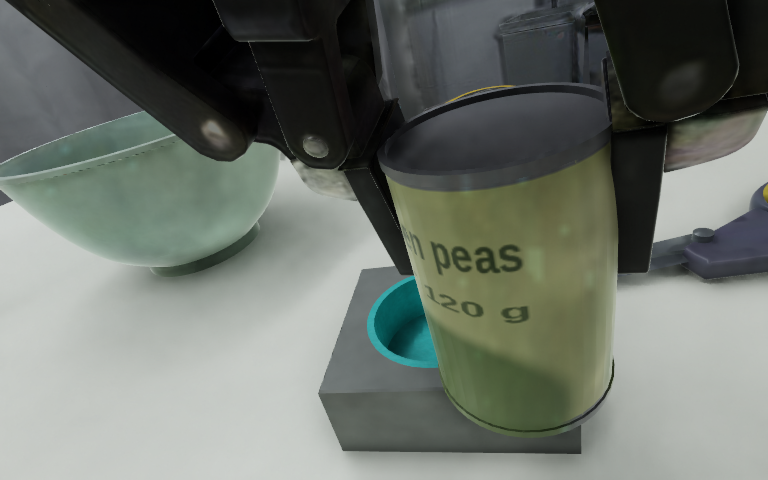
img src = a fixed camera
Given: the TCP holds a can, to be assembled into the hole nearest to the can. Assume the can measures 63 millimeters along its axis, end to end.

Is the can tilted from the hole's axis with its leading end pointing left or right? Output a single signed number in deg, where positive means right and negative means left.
+2.3
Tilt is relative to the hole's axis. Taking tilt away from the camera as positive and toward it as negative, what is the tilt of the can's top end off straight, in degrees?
-1.8°
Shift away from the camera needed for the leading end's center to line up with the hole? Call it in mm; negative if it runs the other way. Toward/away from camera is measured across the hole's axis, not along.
+32
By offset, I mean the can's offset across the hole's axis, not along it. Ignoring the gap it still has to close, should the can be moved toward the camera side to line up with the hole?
No
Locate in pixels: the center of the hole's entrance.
(436, 311)
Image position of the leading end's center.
(520, 358)
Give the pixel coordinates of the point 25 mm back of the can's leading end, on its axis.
(509, 282)
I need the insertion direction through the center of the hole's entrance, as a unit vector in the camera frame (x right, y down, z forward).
[0.22, 0.85, 0.48]
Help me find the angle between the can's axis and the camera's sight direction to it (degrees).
41.8
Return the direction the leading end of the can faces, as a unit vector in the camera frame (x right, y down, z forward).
[0.26, 0.83, 0.50]
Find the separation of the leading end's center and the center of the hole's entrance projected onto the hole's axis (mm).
7
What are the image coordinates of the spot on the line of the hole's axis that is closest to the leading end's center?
(432, 294)
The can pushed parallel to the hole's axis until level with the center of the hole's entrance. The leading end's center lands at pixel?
(522, 379)
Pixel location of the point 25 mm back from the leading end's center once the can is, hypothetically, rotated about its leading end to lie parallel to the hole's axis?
(512, 279)
